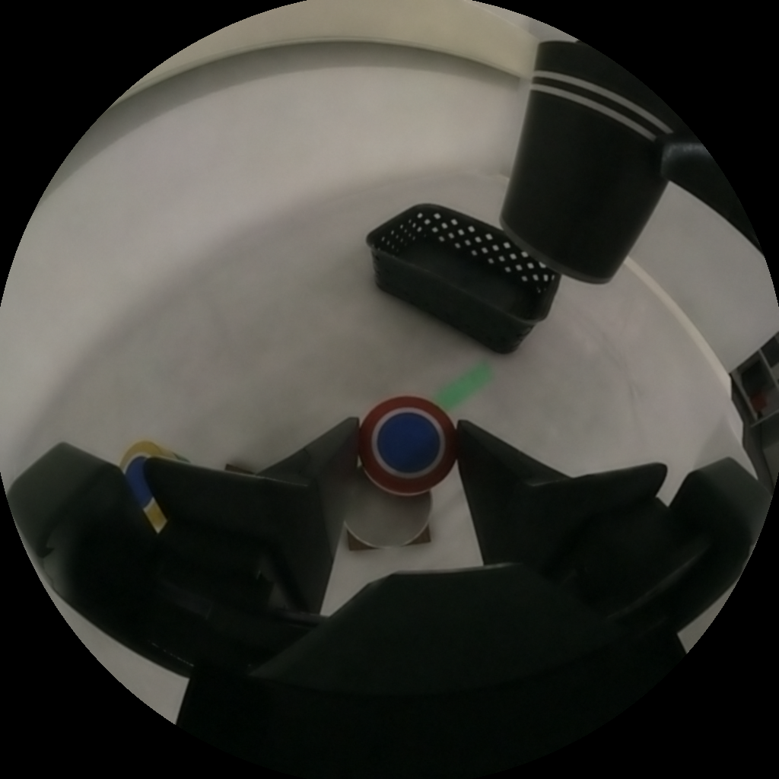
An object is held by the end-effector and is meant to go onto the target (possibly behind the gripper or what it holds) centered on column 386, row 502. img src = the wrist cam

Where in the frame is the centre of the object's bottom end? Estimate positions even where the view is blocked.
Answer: [406, 449]
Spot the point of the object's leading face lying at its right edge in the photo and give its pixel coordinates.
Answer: [451, 448]
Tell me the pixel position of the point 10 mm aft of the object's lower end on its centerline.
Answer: [408, 443]
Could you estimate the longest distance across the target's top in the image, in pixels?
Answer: 95 px
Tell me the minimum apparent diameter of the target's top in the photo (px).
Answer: 91 px
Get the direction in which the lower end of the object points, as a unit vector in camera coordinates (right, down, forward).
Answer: [-0.02, 0.44, 0.90]
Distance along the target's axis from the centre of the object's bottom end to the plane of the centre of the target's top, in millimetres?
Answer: Can't tell exactly from nearly end-on: probably 0 to 5 mm. A look from the side would help.
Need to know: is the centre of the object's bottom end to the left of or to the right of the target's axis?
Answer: right
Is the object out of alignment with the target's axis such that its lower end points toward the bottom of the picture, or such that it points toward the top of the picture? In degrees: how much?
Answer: 0°
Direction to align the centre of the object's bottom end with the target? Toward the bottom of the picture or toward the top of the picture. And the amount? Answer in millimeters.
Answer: down, 23 mm
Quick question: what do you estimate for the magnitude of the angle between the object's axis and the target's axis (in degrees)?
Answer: 0°
